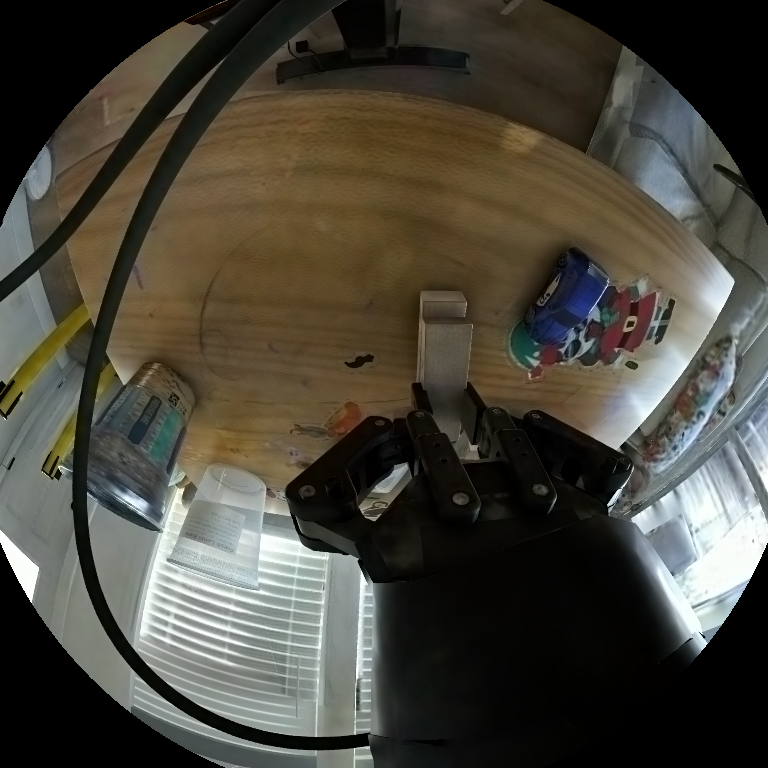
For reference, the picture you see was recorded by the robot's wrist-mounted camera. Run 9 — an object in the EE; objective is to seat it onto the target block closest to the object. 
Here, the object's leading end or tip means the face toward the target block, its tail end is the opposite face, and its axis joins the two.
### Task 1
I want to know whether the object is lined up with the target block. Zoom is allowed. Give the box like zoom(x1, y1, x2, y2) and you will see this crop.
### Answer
zoom(320, 250, 520, 450)
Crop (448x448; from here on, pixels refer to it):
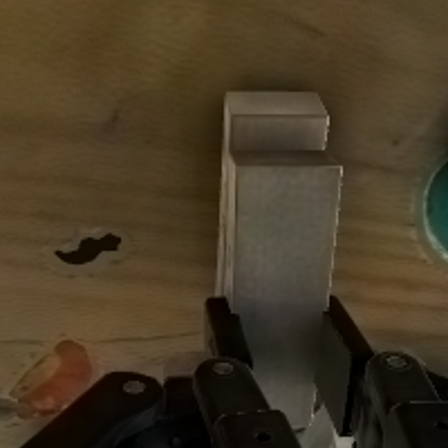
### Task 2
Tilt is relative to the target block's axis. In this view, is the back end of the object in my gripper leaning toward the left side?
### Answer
No
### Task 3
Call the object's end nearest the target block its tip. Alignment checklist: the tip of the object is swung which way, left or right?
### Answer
left
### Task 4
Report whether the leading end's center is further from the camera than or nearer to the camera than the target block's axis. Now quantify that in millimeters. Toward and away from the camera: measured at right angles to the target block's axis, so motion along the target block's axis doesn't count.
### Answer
further, 5.9 mm
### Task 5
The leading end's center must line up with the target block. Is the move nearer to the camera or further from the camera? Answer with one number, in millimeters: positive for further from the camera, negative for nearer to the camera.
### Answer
-5.9
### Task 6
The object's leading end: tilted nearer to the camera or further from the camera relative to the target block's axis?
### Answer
further
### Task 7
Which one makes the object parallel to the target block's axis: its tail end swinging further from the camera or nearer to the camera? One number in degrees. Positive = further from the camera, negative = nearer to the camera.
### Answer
14.2
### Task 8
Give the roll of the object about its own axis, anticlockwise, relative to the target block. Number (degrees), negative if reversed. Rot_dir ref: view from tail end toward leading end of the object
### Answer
-0.4
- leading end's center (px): [270, 286]
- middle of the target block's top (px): [268, 237]
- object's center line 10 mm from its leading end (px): [277, 304]
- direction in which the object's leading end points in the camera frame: [-0.01, -0.48, 0.88]
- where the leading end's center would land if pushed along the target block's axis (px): [263, 255]
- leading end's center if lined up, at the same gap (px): [275, 268]
